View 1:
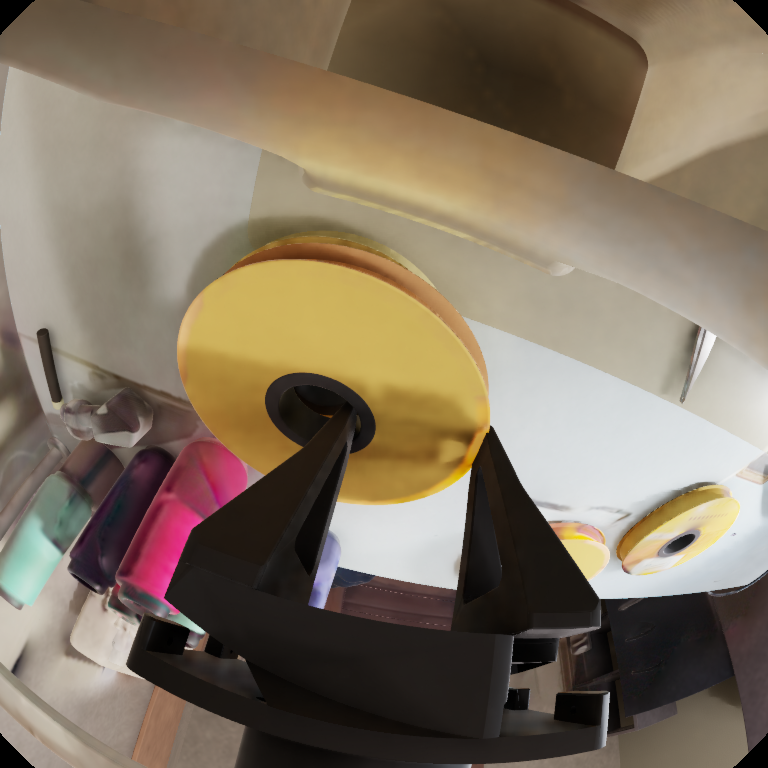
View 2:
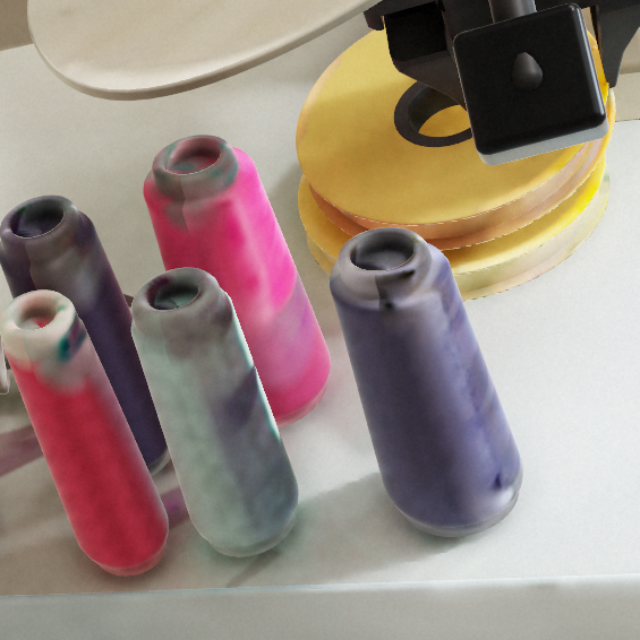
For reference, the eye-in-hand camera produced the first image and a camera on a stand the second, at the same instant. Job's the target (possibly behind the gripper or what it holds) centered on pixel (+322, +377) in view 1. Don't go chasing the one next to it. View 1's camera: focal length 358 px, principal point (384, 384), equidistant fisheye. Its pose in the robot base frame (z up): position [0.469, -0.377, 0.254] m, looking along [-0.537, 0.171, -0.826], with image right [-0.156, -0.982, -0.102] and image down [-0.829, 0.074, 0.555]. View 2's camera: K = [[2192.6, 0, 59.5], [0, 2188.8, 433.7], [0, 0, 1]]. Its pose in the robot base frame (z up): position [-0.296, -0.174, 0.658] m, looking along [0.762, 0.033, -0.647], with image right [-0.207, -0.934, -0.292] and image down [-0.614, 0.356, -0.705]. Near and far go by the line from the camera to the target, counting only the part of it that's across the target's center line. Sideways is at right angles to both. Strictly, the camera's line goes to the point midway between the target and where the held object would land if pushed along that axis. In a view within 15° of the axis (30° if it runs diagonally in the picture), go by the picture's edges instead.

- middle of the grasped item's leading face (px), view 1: (330, 390)
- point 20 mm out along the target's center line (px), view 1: (310, 405)
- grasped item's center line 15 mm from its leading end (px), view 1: (319, 418)
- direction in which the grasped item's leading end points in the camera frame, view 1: [0.18, -0.65, 0.74]
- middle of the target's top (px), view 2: (447, 172)
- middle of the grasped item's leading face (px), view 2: (457, 134)
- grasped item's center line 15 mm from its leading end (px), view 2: (448, 107)
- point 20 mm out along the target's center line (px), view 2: (437, 131)
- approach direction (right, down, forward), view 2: [0.29, 0.70, 0.65]
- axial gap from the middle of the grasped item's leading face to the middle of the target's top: 14 mm
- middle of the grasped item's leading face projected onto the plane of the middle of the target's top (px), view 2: (463, 162)
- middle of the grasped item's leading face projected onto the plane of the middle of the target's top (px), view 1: (337, 372)

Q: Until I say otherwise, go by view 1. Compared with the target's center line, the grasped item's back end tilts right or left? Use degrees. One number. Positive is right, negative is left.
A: -1

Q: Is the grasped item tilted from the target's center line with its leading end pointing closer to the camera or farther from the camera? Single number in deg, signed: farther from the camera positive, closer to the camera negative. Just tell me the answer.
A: -8

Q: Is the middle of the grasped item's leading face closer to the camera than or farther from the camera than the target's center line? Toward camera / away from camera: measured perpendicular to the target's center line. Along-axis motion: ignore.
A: closer

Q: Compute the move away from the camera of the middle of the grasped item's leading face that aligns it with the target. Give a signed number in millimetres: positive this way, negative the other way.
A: 6

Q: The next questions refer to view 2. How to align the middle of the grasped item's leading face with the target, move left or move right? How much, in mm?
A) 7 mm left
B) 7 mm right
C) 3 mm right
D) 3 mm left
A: A

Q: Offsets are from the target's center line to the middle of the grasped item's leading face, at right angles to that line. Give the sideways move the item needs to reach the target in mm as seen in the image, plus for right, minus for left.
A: -7 mm
